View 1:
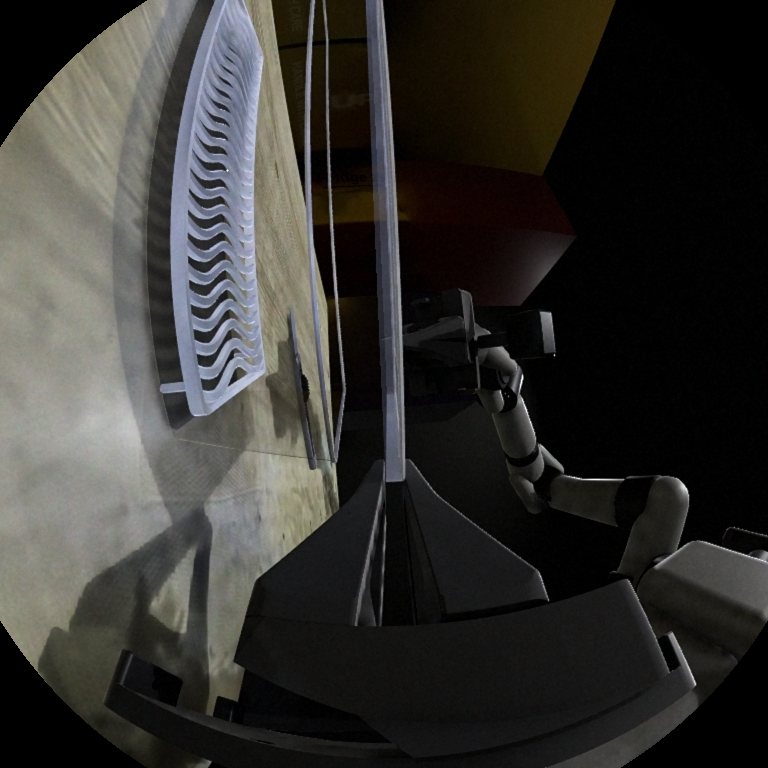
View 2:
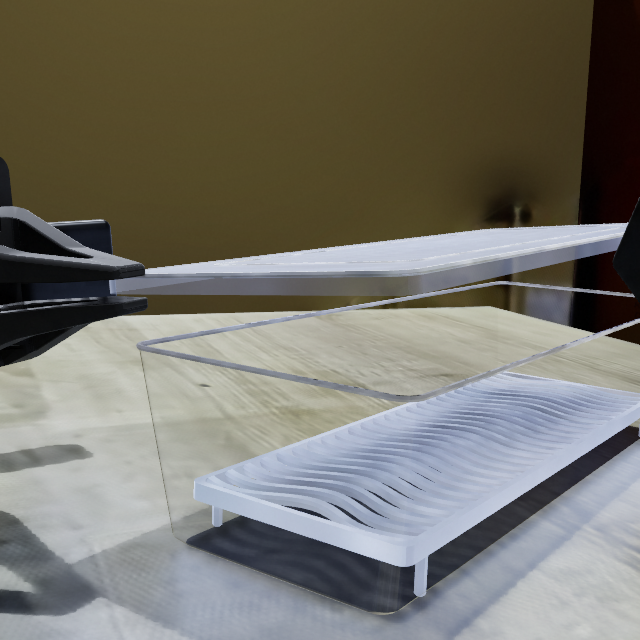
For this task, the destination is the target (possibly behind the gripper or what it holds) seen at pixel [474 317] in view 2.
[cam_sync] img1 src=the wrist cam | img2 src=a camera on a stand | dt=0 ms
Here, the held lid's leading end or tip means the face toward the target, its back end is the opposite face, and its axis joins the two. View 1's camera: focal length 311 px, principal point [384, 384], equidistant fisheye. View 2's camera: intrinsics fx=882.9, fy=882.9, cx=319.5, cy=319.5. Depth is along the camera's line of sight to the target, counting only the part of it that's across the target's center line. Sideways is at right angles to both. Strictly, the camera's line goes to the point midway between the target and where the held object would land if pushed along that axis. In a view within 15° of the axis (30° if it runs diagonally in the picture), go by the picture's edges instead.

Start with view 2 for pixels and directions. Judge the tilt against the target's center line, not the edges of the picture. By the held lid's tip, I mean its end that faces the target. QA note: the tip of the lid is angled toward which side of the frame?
Right

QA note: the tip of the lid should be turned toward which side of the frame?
Left

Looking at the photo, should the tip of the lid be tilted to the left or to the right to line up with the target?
To the left.

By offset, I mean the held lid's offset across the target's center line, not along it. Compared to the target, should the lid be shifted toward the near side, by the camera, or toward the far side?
Toward the near side, 0.9 mm.

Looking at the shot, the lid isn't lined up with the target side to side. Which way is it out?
Left

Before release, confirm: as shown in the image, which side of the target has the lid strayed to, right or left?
Left
